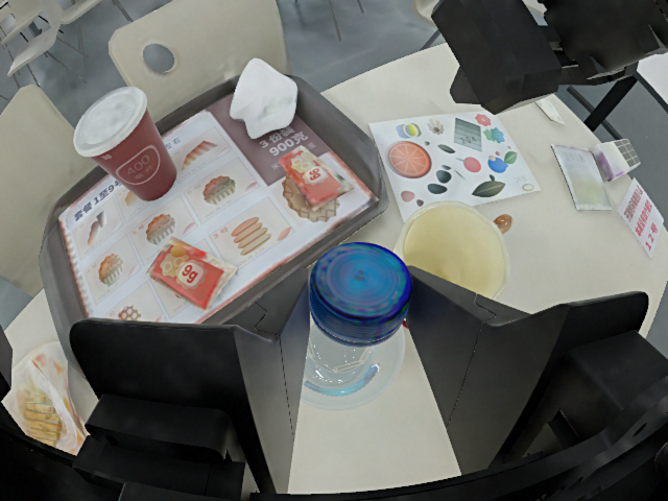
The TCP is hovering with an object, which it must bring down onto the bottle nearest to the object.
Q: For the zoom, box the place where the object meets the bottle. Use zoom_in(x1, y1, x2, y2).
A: zoom_in(220, 180, 450, 410)
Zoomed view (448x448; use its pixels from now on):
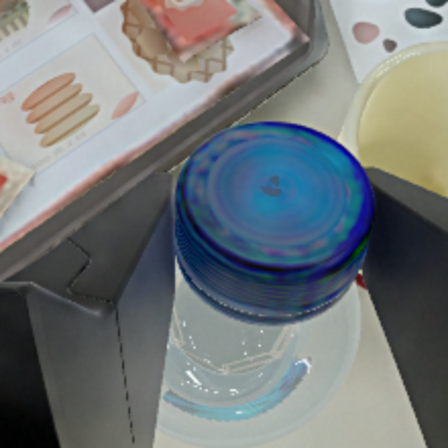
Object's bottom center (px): [268, 244]
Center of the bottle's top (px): [234, 300]
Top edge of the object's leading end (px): [263, 173]
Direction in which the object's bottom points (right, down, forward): [-0.03, 0.69, 0.73]
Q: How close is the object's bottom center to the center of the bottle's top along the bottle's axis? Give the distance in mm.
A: Can't tell exactly when looking along the axis: about 3 to 15 mm. A look from the side would help.
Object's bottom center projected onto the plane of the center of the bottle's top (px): [263, 253]
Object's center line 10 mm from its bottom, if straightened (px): [274, 233]
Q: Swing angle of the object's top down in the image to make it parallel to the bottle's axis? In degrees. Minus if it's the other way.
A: 23
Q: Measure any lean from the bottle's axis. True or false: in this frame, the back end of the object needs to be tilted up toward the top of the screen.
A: False
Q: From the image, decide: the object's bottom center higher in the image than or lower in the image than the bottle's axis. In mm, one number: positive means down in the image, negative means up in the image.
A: -8.9
